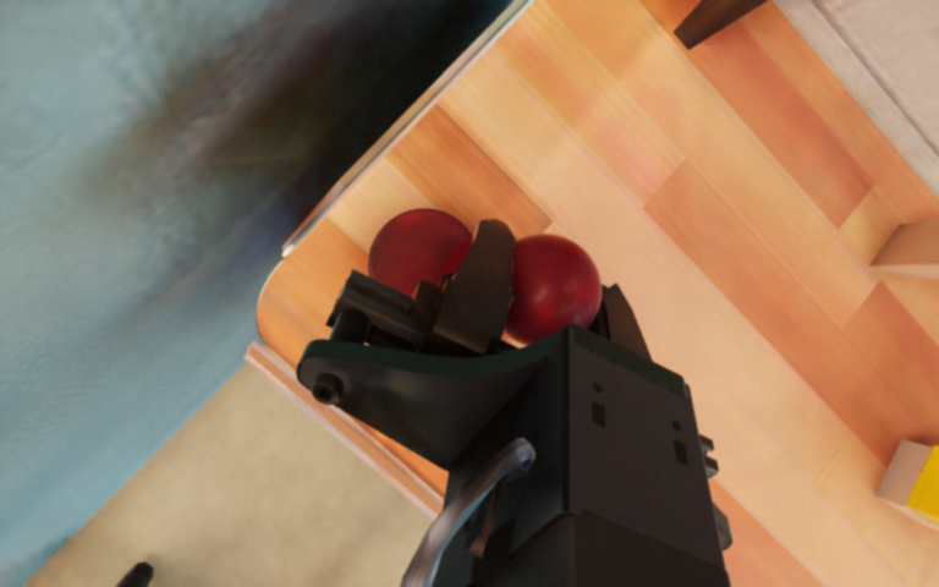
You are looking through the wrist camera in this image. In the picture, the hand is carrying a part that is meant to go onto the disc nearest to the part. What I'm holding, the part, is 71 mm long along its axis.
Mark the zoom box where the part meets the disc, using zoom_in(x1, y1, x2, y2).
zoom_in(280, 110, 650, 480)
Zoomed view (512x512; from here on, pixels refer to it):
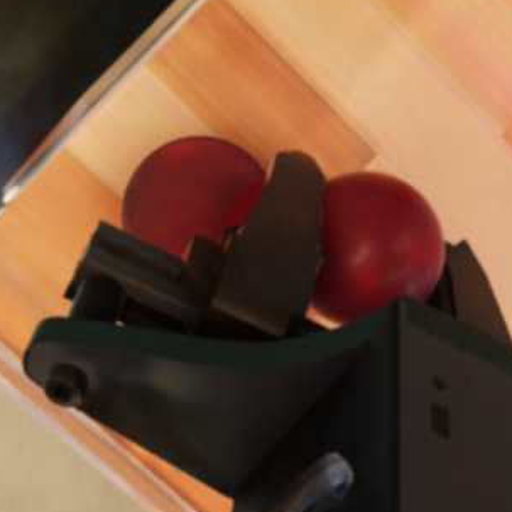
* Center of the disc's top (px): [202, 215]
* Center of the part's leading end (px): [291, 247]
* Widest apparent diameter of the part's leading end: 152 px
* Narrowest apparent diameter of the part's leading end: 146 px
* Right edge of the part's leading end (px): [363, 247]
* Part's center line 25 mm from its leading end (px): [320, 248]
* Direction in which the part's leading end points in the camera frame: [-0.23, -0.02, 0.97]
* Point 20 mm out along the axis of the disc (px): [217, 213]
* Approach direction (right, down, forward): [-0.23, -0.02, 0.97]
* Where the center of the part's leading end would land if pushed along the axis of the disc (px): [290, 247]
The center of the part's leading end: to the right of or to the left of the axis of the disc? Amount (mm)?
23 mm right
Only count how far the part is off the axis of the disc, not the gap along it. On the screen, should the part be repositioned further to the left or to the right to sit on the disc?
It should be repositioned further to the left.
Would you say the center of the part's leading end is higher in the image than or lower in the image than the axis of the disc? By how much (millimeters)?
8 mm lower
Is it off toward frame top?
No
